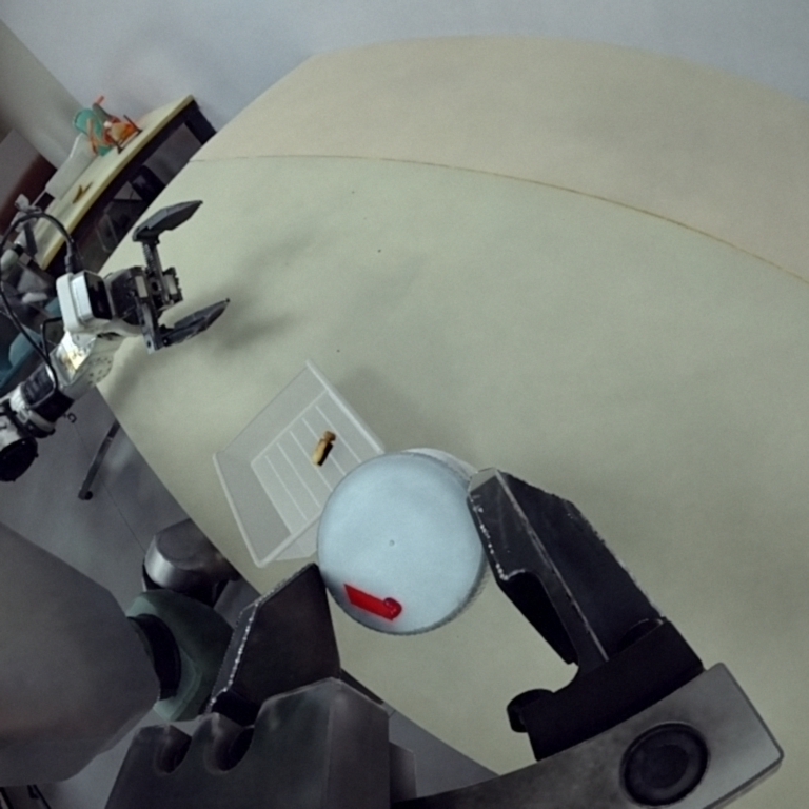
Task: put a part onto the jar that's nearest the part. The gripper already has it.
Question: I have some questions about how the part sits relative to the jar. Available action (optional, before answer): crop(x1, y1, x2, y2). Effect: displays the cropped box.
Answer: crop(260, 410, 600, 750)
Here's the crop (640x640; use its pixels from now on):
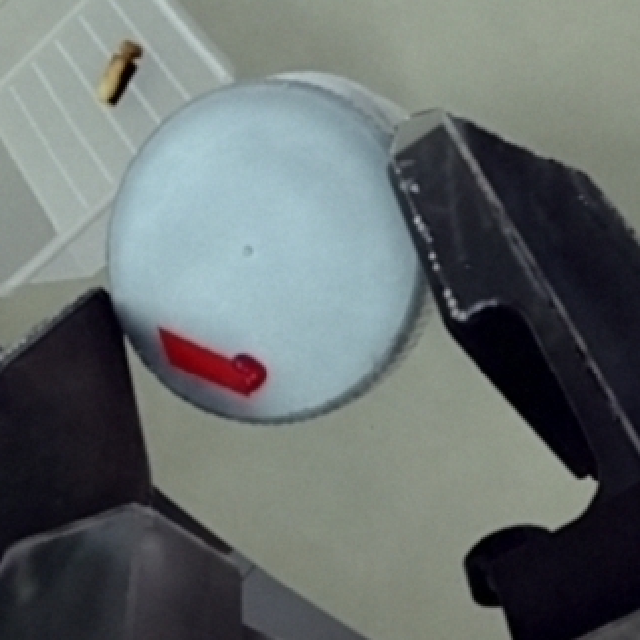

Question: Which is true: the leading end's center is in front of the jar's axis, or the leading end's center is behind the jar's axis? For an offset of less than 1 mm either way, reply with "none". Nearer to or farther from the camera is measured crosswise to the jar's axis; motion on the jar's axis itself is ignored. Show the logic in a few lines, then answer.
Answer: Leading end at [275, 252], jar at [290, 194]
Gap along the axis ≈ 17.0 mm
Pushed straight on, it lands at [307, 256]
Its miss has a component of 33.5 px toward the viewer
Scale that way ≈ 5.58 px/mm
Offset = 33.5 / 5.58 = 6.0 mm
=> In front

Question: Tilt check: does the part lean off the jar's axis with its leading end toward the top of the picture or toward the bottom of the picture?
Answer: Up

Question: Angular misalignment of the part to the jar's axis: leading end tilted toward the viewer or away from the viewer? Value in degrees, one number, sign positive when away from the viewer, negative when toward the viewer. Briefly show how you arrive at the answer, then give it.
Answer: Leading end at [275, 252]
10 mm back along its center line: [246, 250]
If it were straight, that would be at [252, 248]
The difference has a component of 5.4 px away from the viewer
At about 6.86 px/mm, that's 5.4 / 6.86 = 0.8 mm
Its rear end leans asin(0.8 / 10) = 5° that way, so its leading end points toward the viewer
=> -5

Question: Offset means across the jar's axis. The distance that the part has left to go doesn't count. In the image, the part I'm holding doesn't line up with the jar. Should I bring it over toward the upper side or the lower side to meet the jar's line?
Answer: upper

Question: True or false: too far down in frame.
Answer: True
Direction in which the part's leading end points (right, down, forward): [0.41, 0.32, 0.86]
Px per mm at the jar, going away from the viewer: 5.5
